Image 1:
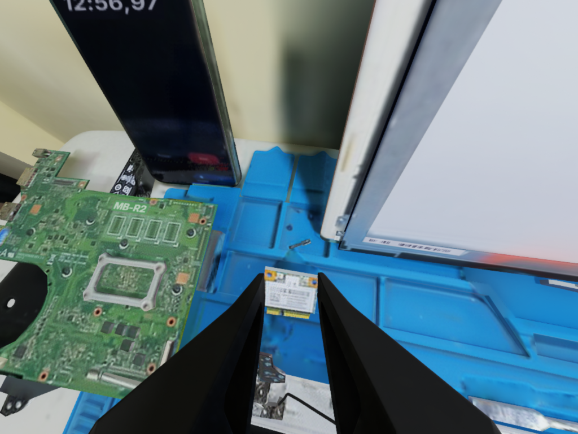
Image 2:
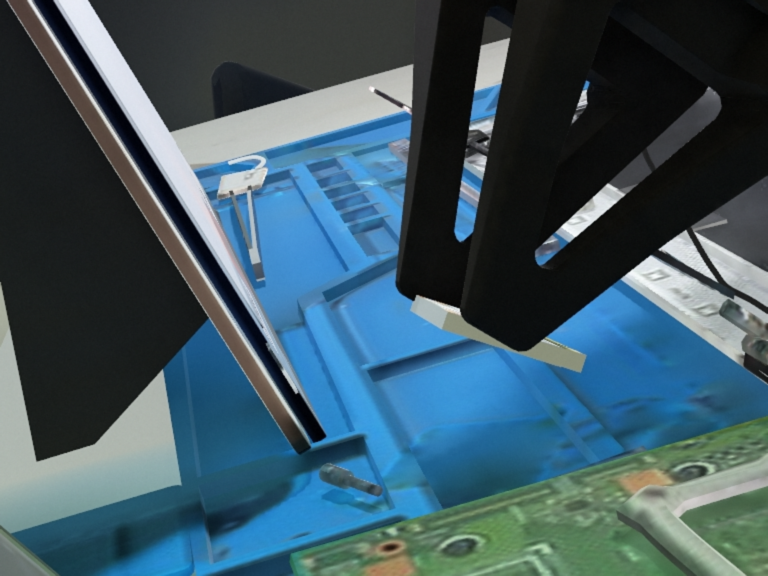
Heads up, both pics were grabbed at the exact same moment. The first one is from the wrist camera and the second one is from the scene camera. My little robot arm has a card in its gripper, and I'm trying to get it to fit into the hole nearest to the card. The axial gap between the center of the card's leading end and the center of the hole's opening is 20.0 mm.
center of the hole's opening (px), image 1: (295, 284)
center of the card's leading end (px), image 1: (290, 291)
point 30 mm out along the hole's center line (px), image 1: (293, 284)
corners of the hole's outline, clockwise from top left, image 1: (228, 250), (378, 276), (377, 326), (216, 292)
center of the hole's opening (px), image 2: (489, 438)
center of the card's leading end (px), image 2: (491, 340)
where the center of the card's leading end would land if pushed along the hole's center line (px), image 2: (512, 434)
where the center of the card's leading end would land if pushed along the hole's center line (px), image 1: (292, 290)
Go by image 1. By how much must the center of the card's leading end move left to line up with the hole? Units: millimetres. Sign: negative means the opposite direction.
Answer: -2
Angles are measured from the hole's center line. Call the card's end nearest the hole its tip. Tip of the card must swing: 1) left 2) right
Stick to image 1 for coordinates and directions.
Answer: 2
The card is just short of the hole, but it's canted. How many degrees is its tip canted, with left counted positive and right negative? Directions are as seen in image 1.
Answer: +3°
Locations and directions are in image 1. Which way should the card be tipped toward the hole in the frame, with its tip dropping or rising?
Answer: dropping
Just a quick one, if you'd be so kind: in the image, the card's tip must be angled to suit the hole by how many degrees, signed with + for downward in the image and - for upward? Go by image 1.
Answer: +35°
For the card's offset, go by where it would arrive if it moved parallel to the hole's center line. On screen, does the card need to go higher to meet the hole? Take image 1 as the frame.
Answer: Yes
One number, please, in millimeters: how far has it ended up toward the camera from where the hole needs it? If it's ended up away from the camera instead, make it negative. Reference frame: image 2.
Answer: +1 mm
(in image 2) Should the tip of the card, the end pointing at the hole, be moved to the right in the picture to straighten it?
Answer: Yes
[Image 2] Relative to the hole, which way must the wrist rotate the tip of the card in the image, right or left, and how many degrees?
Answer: Right, 32 degrees
